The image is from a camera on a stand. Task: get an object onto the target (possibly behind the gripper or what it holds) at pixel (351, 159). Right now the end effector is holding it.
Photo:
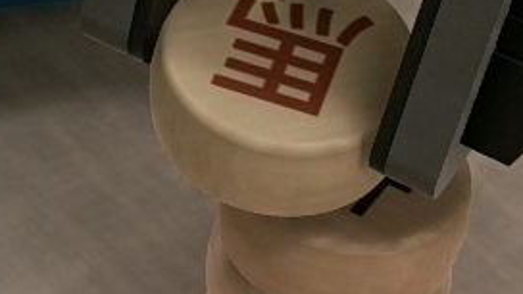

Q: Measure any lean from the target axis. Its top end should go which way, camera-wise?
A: Away from the camera.
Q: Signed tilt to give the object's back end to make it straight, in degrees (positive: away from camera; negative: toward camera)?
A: +7.7°
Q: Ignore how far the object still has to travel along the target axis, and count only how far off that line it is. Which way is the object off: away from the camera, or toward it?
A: toward
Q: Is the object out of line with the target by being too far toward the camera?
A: Yes
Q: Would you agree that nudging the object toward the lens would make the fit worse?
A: Yes
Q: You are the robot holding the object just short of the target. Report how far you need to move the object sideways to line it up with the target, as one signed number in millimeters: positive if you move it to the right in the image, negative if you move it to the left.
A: +7.8 mm
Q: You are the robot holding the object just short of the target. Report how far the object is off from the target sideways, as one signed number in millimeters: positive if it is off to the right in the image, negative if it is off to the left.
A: -7.8 mm
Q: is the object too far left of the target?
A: yes
